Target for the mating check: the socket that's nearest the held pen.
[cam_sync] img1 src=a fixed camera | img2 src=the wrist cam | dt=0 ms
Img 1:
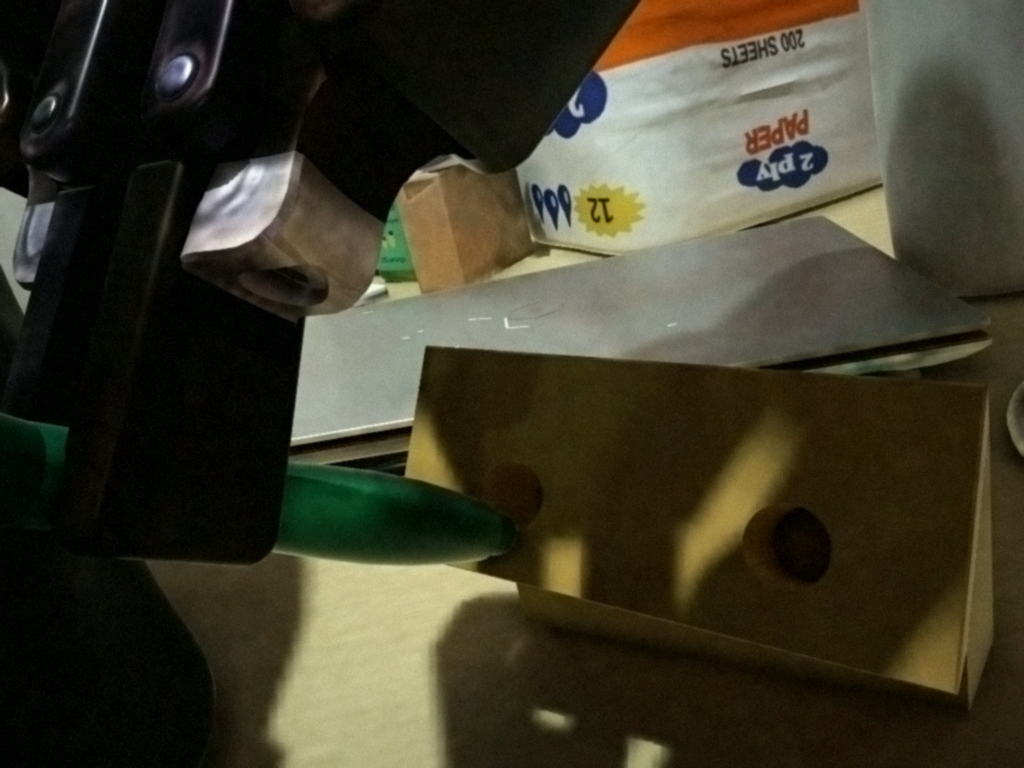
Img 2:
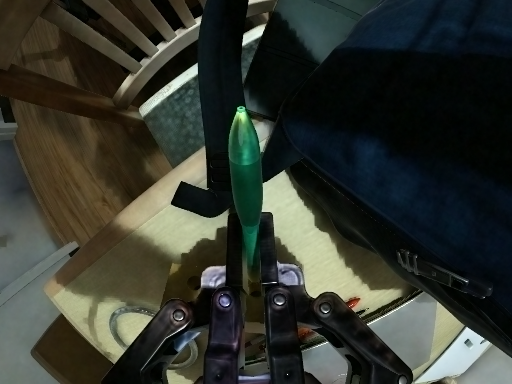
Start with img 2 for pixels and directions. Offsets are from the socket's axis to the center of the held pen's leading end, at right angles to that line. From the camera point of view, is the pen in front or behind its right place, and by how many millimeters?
Behind, 7.0 mm
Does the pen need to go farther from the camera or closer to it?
Closer to the camera, by 7.0 mm.
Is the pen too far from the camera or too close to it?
Too far from the camera, by 7.0 mm.
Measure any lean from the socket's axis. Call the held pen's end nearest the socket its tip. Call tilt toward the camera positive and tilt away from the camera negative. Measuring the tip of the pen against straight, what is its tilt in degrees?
-4.1°
